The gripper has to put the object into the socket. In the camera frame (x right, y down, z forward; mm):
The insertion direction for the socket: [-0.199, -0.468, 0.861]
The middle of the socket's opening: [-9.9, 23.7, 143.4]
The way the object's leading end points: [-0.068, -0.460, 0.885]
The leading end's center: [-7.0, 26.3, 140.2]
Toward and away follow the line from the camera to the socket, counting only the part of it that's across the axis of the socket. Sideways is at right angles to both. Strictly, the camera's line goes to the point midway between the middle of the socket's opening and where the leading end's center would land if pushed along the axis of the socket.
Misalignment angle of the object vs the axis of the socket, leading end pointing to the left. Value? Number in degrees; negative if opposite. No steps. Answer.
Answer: -7.3
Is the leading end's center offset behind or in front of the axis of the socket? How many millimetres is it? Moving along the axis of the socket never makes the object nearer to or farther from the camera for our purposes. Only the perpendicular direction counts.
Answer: Behind, 1.0 mm
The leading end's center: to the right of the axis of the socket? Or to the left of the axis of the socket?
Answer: Right
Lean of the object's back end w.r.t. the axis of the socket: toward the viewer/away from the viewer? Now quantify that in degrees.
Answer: Toward, 2.2 degrees
